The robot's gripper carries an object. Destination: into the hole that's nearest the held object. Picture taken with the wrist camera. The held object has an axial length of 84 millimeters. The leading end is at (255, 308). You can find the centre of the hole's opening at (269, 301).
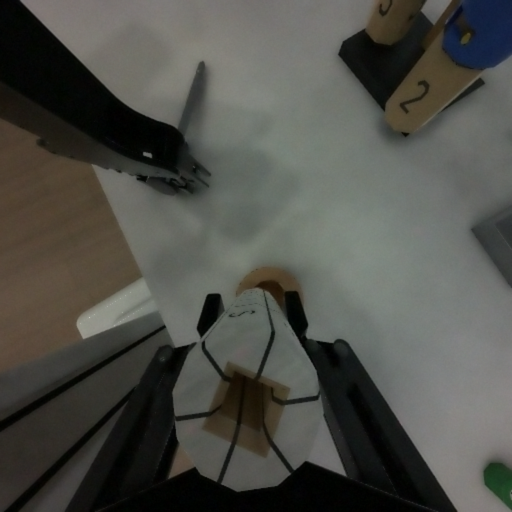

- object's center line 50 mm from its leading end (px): (252, 337)
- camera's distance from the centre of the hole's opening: 13.5 cm
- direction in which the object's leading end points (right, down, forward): [0.02, 0.09, 1.00]
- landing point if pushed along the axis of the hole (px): (255, 304)
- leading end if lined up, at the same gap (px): (271, 305)
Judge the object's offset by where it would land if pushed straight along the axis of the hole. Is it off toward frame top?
No
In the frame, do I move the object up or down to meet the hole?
up
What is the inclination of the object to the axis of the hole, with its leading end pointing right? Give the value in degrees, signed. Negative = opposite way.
1
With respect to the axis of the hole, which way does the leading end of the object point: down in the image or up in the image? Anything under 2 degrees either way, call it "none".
none
